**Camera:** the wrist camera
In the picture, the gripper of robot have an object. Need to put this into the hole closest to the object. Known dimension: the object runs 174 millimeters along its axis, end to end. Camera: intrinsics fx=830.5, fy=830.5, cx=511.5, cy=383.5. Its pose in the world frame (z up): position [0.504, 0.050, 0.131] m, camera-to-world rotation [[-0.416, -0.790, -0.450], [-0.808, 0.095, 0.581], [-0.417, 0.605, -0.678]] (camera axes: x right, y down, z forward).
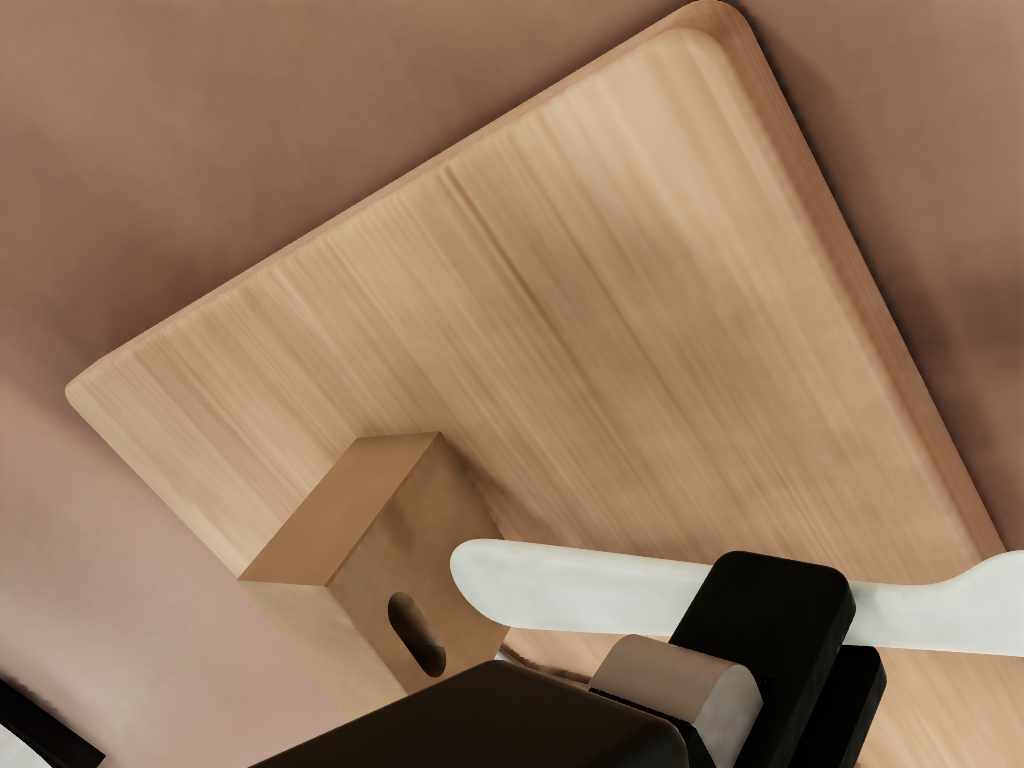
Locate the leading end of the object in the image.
[459, 580]
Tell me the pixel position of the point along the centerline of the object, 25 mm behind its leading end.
[555, 589]
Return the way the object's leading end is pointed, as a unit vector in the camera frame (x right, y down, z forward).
[-0.79, 0.08, 0.60]
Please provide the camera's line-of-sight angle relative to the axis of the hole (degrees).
48.2
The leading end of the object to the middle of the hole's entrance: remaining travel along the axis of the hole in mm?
10.8 mm
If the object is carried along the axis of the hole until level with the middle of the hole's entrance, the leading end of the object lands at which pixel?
[422, 578]
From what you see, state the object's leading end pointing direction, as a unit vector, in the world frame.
[0.00, 1.00, -0.03]
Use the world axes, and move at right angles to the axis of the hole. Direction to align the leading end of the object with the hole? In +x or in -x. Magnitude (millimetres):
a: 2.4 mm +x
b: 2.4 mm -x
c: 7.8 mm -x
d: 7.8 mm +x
c
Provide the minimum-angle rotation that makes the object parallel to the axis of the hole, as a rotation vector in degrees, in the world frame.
[2, 0, 0]
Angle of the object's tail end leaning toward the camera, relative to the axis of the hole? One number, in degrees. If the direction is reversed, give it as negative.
1.2
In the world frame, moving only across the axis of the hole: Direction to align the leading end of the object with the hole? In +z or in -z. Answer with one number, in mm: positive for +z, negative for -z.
9.4
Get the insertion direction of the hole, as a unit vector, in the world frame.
[0.00, 1.00, 0.00]
